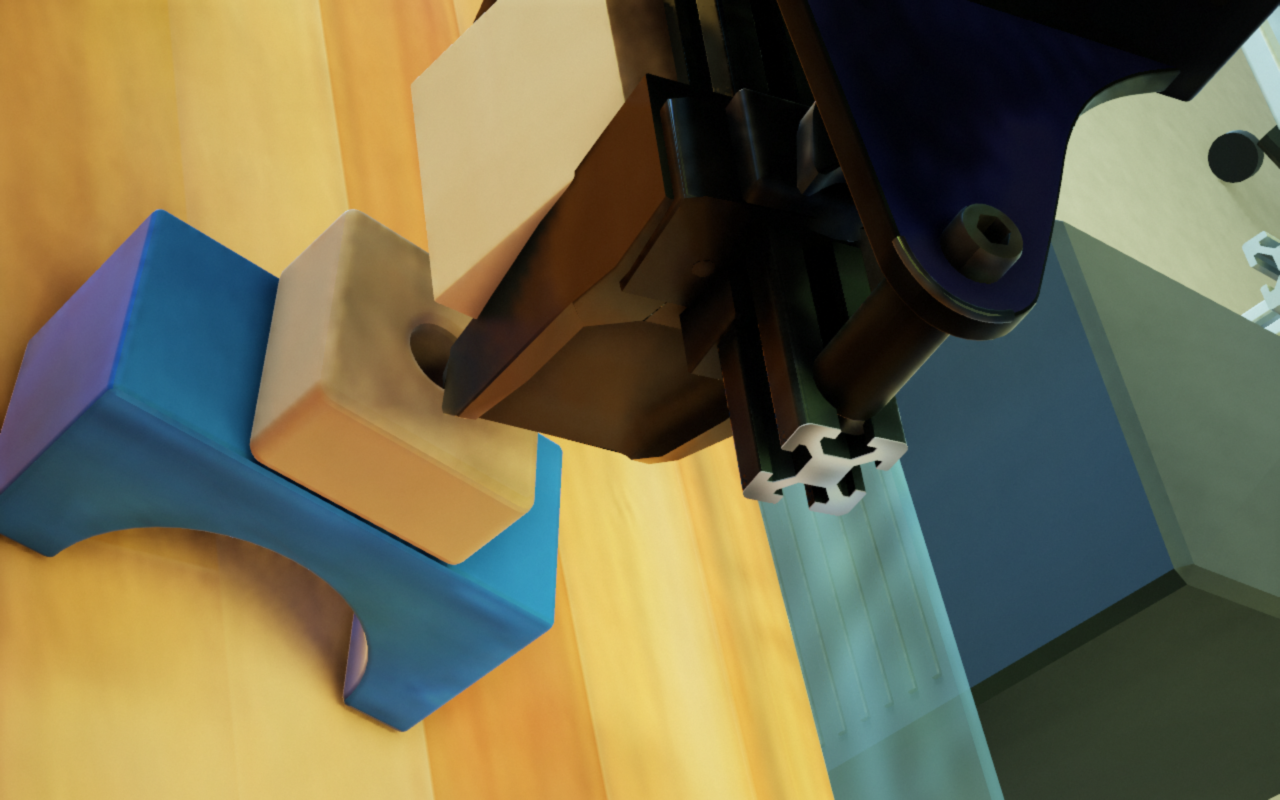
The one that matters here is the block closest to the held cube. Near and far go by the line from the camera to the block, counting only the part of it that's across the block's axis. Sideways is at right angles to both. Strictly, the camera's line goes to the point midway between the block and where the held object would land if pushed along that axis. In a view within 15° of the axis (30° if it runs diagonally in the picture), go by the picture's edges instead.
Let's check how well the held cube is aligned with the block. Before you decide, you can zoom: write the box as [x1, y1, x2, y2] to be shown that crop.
[150, 0, 920, 770]
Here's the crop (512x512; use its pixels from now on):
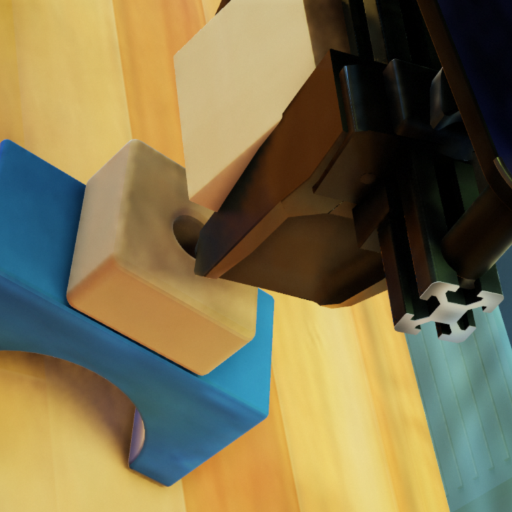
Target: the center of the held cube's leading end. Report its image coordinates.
(252,159)
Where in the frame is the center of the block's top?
(194,235)
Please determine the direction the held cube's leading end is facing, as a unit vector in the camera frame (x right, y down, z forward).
[-0.67, 0.51, 0.54]
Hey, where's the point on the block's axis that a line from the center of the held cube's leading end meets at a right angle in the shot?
(272,168)
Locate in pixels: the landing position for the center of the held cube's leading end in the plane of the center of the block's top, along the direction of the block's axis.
(174,227)
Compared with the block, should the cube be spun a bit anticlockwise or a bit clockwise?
clockwise
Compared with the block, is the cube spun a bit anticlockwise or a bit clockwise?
anticlockwise
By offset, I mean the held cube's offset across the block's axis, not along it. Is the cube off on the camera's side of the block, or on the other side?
the camera's side
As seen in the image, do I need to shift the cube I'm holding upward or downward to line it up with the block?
downward
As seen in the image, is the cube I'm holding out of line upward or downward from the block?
upward
